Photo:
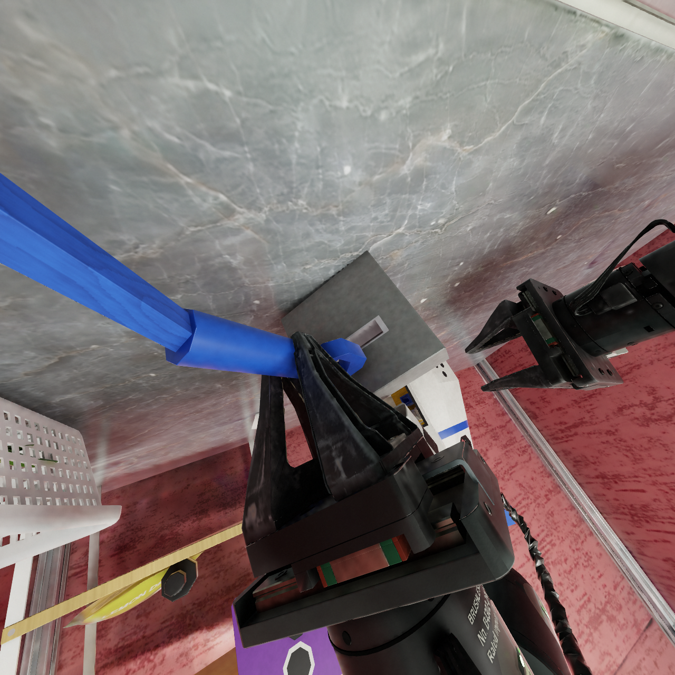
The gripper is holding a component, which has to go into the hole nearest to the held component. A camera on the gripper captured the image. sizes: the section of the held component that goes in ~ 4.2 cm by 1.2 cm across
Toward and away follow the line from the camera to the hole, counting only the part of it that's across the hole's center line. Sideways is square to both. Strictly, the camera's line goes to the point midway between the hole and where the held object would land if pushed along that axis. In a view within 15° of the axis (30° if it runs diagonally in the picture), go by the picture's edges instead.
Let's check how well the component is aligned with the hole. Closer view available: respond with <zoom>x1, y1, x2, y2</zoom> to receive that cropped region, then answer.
<zoom>90, 130, 460, 500</zoom>
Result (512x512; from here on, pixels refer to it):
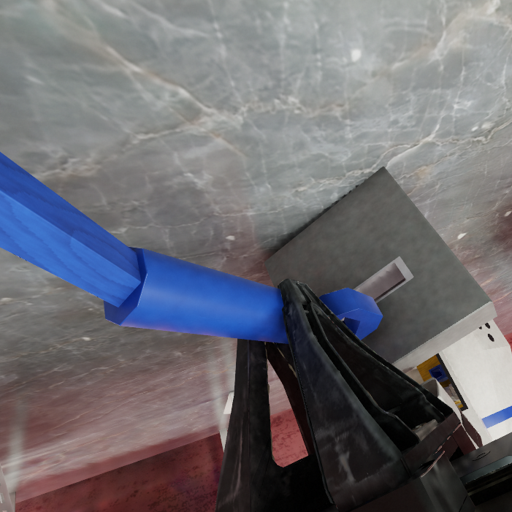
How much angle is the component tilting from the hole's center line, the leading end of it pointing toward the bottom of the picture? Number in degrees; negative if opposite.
-6
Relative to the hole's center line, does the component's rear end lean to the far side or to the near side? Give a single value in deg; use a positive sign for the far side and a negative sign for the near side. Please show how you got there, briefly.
Leading end at x=355, y=331
50 mm back along its center line: x=295, y=319
If it were straight, that would be at x=304, y=310
The difference has a component of 4.3 px to the far side
At about 1.93 px/mm, that's 4.3 / 1.93 = 2.2 mm
Its rear end leans asin(2.2 / 50) = 3° that way, so its leading end points to the near side
So: 3
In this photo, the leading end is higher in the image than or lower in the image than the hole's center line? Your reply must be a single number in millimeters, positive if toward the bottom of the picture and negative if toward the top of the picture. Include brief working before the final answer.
Leading end at x=355, y=331, hole at x=368, y=293
Gap along the axis ≈ 5.5 mm
Pushed straight in, it lands at x=359, y=333
Its miss has a component of 39.6 px toward the bottom of the picture
Scale that way ≈ 1.78 px/mm
Offset = 39.6 / 1.78 = 22.2 mm
So: 22.2
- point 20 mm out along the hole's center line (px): x=353, y=282
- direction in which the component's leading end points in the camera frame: [0.53, 0.21, 0.82]
